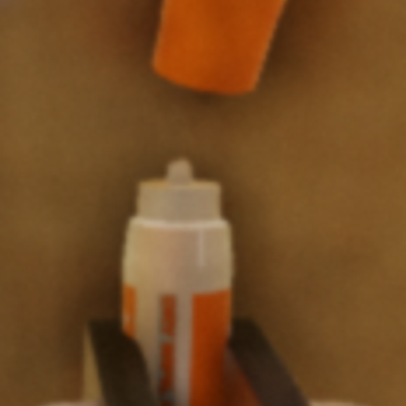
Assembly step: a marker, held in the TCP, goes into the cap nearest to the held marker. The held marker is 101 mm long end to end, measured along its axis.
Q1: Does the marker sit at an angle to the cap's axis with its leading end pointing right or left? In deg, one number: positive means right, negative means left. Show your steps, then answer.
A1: Leading end at [180, 159]
30 mm back along its center line: [174, 341]
If it were straight, that would be at [140, 315]
The difference has a component of 38.5 px right
At about 6.03 px/mm, that's 38.5 / 6.03 = 6.4 mm
Its back end leans asin(6.4 / 30) = 12° that way, so its leading end points left
Final answer: -12

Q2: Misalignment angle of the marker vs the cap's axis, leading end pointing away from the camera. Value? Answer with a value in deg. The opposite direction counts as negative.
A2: 16
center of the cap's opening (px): [203, 74]
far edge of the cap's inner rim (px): [207, 61]
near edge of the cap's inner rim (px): [200, 88]
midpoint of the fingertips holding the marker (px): [165, 368]
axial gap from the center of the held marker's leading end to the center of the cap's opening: 15.2 mm
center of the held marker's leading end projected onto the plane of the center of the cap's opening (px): [203, 68]
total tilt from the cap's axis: 20°
